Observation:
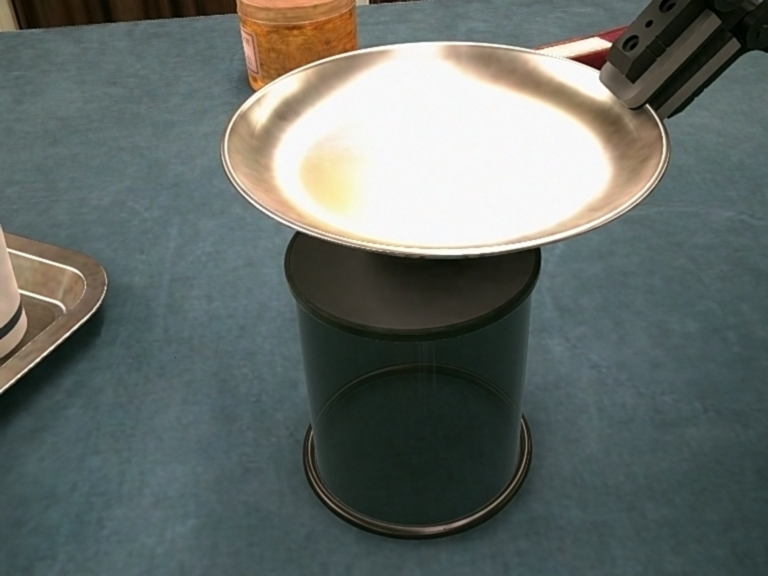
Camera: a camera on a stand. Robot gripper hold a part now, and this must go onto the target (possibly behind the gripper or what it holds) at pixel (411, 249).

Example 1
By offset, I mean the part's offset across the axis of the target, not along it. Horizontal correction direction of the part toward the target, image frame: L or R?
L
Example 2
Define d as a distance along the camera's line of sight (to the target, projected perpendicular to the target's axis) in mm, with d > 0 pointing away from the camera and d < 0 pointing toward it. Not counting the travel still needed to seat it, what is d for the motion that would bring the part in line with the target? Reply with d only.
-17
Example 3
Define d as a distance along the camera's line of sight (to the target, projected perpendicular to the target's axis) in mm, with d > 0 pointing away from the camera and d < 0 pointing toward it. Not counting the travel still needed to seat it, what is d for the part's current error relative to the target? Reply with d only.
17
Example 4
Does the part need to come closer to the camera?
Yes.
